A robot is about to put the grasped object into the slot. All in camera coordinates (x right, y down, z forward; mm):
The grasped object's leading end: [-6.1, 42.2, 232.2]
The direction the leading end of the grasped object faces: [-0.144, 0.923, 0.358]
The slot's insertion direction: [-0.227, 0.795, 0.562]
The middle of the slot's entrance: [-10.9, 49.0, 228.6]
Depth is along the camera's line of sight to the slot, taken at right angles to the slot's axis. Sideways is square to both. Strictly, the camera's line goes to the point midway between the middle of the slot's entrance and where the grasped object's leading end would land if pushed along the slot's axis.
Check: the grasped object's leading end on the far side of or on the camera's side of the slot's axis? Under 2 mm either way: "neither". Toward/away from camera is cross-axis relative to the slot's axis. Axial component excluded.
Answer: far side
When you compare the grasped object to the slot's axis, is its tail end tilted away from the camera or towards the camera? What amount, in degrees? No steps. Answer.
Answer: away, 13 degrees
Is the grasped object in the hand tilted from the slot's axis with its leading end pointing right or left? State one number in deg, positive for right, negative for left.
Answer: 7
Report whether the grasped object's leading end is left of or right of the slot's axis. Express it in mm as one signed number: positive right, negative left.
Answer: 2.6
